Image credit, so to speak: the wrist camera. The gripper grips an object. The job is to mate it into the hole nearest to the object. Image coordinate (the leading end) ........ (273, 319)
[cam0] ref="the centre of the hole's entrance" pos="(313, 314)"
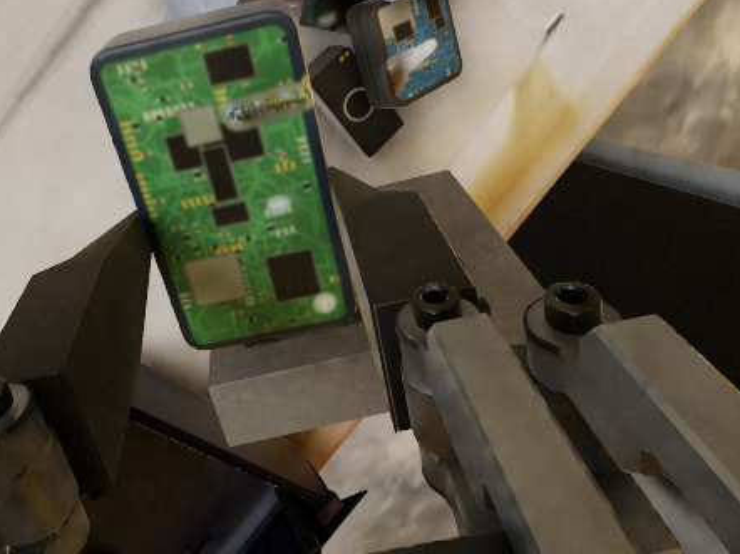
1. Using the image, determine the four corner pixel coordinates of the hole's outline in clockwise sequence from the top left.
(242, 312), (377, 281), (390, 315), (243, 349)
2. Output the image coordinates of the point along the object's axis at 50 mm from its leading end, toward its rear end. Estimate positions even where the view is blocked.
(218, 127)
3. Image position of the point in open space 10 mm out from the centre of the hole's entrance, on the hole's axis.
(305, 286)
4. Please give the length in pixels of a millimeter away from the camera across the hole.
2.2
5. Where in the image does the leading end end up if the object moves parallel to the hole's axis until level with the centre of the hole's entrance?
(292, 386)
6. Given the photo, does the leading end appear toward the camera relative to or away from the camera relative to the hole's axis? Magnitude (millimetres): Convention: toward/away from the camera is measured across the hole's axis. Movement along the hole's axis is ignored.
Toward, 24.9 mm
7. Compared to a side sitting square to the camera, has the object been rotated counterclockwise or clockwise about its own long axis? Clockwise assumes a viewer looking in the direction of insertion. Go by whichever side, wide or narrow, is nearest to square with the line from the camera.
Clockwise
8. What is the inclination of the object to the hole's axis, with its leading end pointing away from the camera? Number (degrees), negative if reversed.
0
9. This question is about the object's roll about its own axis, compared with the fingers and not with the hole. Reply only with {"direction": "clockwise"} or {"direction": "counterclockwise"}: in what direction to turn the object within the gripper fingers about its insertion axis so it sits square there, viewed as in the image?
{"direction": "counterclockwise"}
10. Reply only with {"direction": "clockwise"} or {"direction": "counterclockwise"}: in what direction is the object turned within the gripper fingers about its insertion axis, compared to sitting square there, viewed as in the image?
{"direction": "clockwise"}
